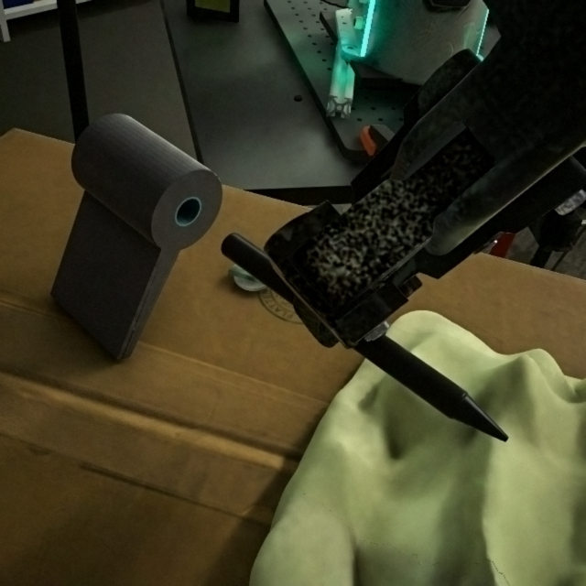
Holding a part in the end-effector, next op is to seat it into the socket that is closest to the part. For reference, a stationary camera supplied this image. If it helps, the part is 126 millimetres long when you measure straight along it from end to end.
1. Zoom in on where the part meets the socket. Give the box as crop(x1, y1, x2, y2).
crop(110, 120, 310, 320)
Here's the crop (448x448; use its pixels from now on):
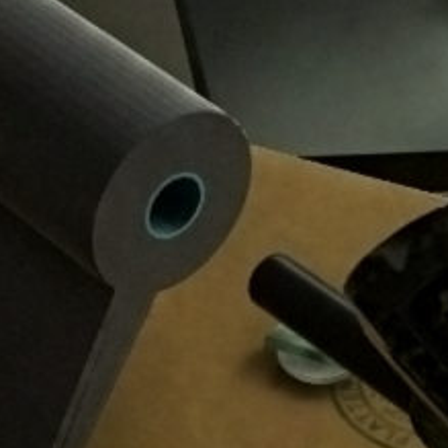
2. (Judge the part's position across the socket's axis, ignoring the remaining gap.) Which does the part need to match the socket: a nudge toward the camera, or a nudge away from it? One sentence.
It needs a nudge away from the camera.
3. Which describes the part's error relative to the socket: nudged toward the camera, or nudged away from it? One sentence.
It's nudged toward the camera.
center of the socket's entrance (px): (175, 205)
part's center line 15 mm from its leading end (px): (324, 316)
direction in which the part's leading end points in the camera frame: [-0.73, -0.52, 0.44]
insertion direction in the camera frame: [-0.73, -0.53, 0.43]
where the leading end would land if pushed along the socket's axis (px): (161, 199)
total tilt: 1°
